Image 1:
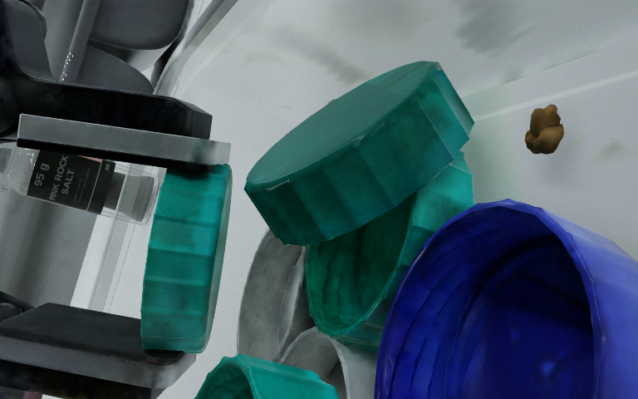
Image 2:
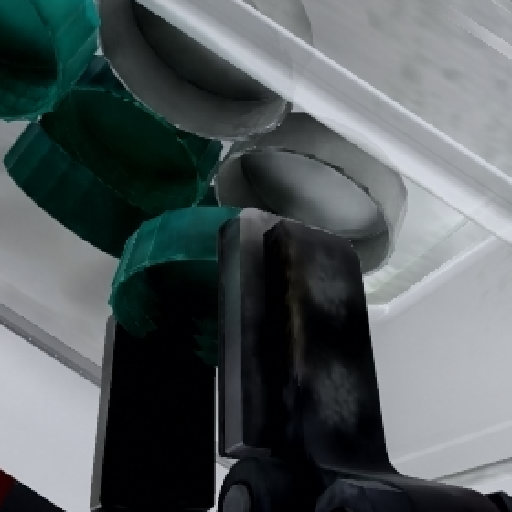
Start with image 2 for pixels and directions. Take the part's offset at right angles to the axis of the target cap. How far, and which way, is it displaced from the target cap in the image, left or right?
9 mm left

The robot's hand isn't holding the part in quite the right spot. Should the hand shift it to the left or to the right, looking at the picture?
It should shift it to the right.

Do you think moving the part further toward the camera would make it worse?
No

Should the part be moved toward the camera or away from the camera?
toward the camera

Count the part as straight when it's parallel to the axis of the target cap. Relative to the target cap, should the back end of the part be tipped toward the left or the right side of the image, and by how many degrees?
Toward the left side, 17.3 degrees

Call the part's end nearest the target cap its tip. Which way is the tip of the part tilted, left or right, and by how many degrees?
Left, 17.3 degrees
